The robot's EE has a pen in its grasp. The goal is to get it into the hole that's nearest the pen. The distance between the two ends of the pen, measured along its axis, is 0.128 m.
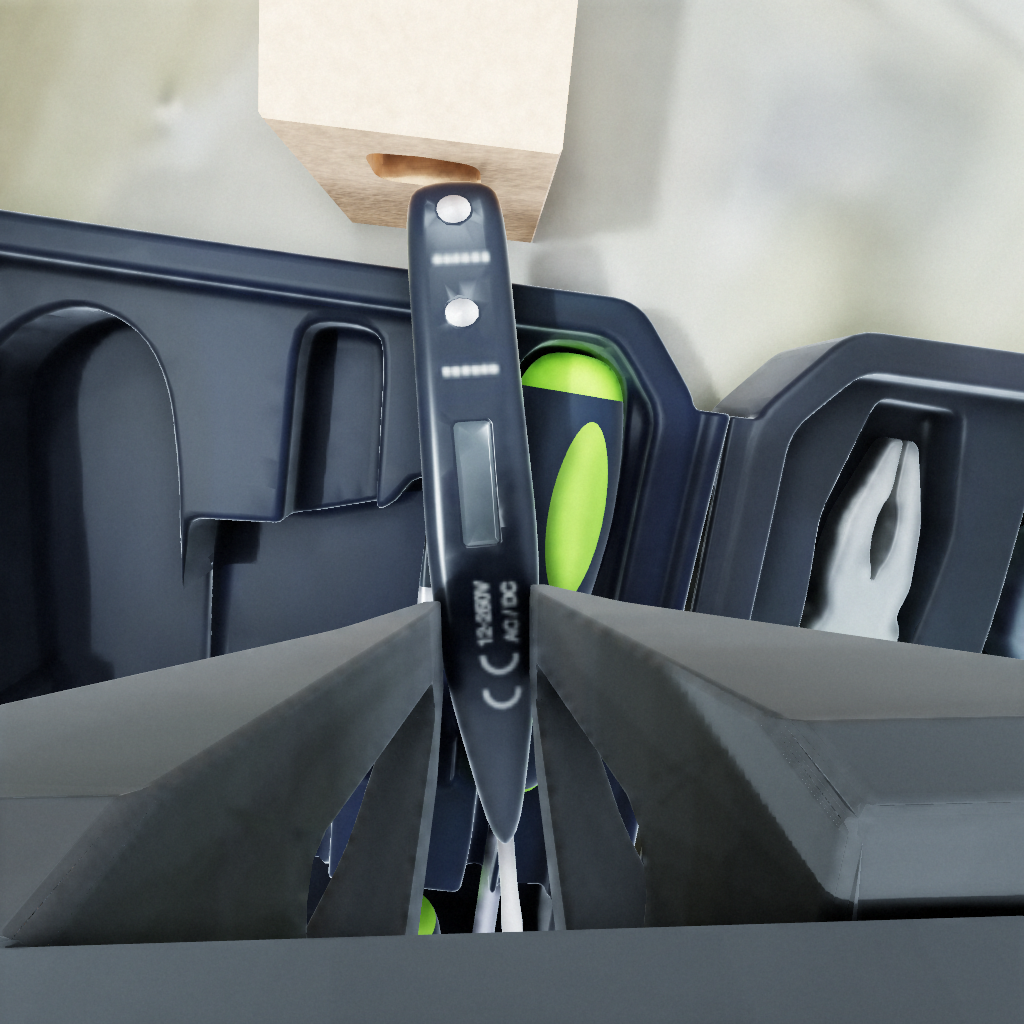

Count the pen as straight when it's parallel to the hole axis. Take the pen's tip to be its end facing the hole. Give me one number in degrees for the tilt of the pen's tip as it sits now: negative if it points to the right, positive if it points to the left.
+9°

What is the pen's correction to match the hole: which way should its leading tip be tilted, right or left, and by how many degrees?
Right, 9 degrees

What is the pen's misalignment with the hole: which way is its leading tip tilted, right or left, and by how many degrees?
Left, 9 degrees

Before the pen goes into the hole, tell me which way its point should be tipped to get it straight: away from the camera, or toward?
Toward

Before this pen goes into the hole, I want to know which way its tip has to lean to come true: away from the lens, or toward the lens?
Toward the lens

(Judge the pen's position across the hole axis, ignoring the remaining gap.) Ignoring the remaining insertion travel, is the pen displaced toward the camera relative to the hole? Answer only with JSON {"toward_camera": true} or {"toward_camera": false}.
{"toward_camera": true}

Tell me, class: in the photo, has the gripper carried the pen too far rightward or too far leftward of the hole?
It has carried it too far rightward.
